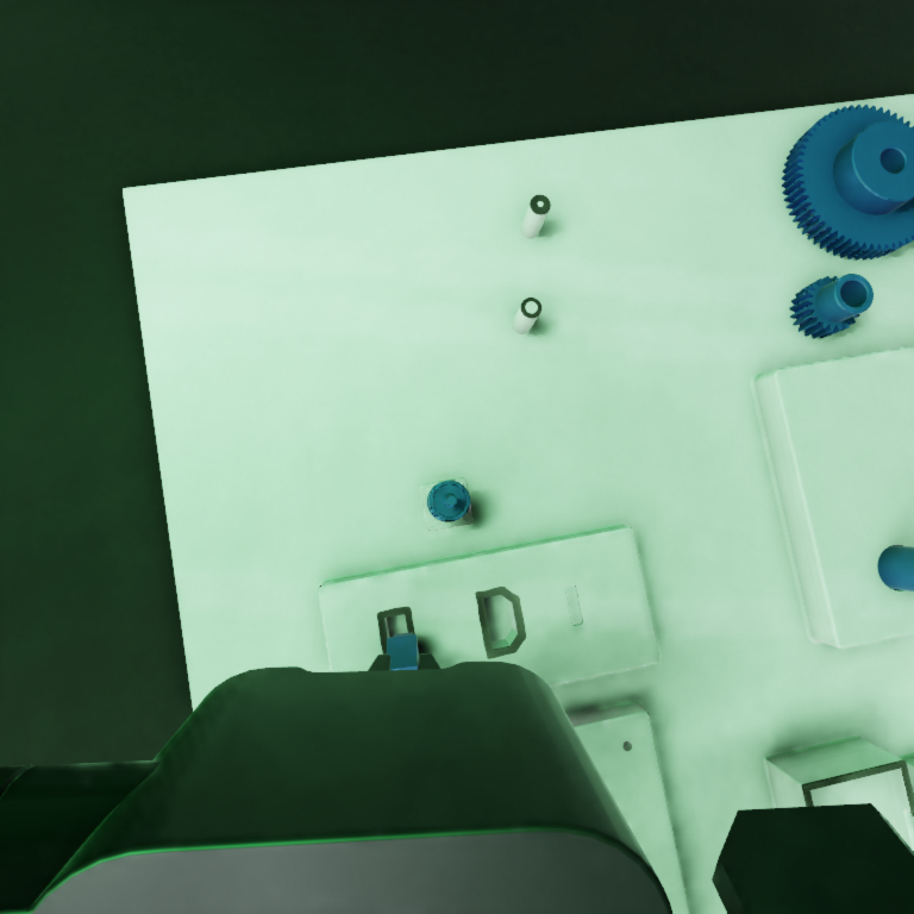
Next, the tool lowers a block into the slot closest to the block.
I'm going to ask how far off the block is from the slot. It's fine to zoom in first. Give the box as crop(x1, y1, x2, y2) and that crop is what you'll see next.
crop(340, 550, 510, 720)
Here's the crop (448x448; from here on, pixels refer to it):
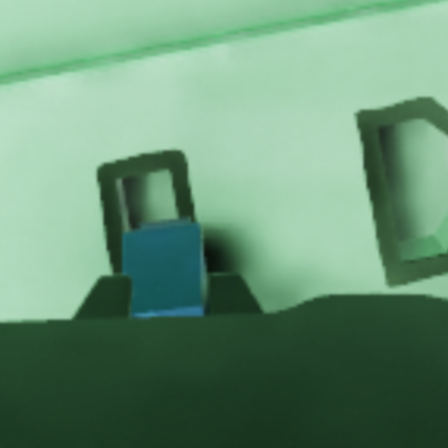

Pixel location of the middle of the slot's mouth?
(154, 247)

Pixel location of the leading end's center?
(173, 290)

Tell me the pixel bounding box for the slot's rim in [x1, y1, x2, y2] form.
[114, 168, 194, 326]

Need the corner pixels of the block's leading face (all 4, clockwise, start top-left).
(140, 222), (190, 216), (206, 358), (155, 365)

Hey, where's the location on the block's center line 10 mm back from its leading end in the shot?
(171, 313)

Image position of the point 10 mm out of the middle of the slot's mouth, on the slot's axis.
(152, 266)

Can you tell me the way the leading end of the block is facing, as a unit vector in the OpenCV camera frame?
[-0.06, 0.08, 0.99]

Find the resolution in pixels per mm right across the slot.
7.5

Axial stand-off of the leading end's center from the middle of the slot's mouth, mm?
Can't tell exactly from nearly end-on: roughly 0 to 12 mm. A look from the side would help.

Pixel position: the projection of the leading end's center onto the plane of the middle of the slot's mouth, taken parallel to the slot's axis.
(173, 284)

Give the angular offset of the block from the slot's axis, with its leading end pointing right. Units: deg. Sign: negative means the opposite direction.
1

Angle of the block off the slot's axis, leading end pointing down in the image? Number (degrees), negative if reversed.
-1

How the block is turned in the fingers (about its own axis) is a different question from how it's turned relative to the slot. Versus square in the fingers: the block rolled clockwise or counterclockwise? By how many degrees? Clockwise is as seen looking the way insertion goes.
6° counterclockwise

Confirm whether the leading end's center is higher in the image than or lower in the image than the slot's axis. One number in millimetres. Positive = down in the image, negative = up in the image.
4.8
